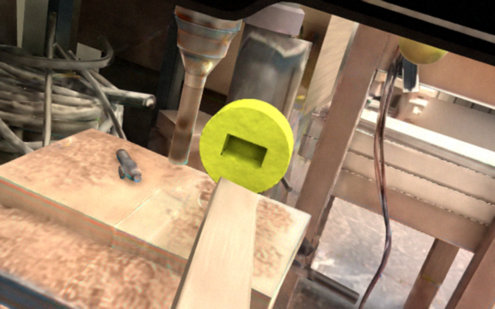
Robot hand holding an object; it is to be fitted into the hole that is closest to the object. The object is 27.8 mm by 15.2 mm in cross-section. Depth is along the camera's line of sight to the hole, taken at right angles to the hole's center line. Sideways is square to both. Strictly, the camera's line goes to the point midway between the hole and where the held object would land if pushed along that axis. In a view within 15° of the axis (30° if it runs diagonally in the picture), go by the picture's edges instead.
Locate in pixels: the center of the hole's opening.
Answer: [243, 152]
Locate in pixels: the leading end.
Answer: [234, 194]
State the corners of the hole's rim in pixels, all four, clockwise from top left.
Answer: [227, 133], [267, 148], [259, 170], [220, 155]
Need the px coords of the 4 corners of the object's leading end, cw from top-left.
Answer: [220, 176], [258, 194], [248, 213], [210, 195]
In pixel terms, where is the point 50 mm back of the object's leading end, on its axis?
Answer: [227, 227]
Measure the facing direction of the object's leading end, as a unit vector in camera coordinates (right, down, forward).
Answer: [0.05, -0.27, 0.96]
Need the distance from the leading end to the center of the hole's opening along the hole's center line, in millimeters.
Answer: 34.3 mm
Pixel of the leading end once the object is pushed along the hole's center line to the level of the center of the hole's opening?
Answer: [244, 175]
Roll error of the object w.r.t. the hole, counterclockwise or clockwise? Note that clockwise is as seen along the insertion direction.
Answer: clockwise
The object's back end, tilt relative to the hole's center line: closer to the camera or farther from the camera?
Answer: closer
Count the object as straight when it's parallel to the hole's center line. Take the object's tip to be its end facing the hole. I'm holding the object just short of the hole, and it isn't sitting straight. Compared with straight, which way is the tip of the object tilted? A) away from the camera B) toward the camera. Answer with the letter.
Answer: A
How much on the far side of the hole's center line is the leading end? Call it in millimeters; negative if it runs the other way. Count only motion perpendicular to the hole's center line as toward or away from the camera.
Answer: 15.8
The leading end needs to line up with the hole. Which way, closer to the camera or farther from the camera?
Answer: closer
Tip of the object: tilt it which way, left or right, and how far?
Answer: 5.5° to the right
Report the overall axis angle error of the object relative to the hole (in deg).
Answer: 8.5°
